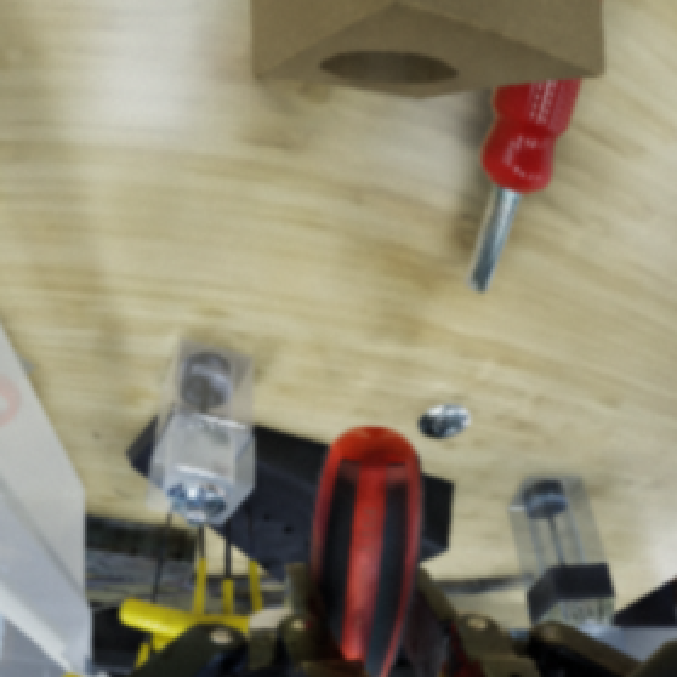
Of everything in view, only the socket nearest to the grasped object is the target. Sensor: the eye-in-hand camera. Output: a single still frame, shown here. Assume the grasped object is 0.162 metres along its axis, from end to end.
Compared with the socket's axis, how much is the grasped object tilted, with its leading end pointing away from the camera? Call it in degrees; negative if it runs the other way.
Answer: 7
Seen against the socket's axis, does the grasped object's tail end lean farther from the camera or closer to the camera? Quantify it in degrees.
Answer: 7° closer
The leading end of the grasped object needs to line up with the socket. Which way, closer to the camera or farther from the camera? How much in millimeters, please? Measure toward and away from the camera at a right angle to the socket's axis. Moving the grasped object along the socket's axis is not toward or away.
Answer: Hard to tell from this view: probably between 3 mm closer and 8 mm farther. A closer look or another angle would help.
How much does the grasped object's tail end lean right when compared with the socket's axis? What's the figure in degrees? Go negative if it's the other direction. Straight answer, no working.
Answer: 2
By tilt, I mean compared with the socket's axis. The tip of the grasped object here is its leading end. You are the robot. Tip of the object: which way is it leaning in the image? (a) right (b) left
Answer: b
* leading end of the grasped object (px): (374, 431)
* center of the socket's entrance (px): (388, 68)
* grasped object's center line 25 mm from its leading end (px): (367, 521)
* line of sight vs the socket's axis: 75°
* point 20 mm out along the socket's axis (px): (389, 148)
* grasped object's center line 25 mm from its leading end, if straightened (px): (365, 516)
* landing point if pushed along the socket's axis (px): (388, 63)
